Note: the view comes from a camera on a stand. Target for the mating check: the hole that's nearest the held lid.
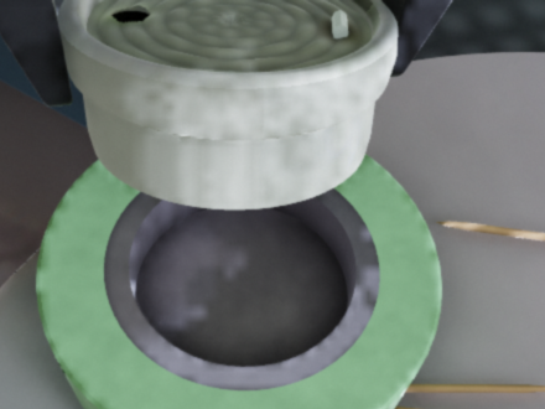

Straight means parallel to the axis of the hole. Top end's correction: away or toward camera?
toward

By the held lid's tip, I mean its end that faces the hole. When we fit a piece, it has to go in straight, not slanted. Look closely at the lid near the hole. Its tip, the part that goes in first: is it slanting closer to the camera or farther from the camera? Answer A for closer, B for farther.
A

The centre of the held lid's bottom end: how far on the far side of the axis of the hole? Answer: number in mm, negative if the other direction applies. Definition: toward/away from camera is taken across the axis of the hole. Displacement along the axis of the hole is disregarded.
-0.7

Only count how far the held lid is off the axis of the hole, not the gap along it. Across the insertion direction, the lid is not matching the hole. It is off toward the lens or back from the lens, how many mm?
Toward the lens, 0.7 mm.

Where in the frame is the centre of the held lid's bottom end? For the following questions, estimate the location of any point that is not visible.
[231, 131]

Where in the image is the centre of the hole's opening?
[244, 263]

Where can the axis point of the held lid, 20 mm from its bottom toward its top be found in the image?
[230, 7]

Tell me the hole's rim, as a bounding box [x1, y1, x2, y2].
[129, 173, 356, 366]

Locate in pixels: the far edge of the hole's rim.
[246, 173]

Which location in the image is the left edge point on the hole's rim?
[129, 258]

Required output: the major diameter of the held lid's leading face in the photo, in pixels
276 px

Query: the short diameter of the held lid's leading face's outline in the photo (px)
137 px

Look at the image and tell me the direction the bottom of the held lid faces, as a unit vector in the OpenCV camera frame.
[-0.05, 0.69, 0.73]

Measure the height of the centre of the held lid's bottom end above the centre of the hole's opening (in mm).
41.8 mm

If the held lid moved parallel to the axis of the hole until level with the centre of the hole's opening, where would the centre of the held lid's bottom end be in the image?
[230, 265]

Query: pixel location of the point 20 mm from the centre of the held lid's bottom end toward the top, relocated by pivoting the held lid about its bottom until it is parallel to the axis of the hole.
[232, 30]

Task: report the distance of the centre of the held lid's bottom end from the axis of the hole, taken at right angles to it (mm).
3.3 mm
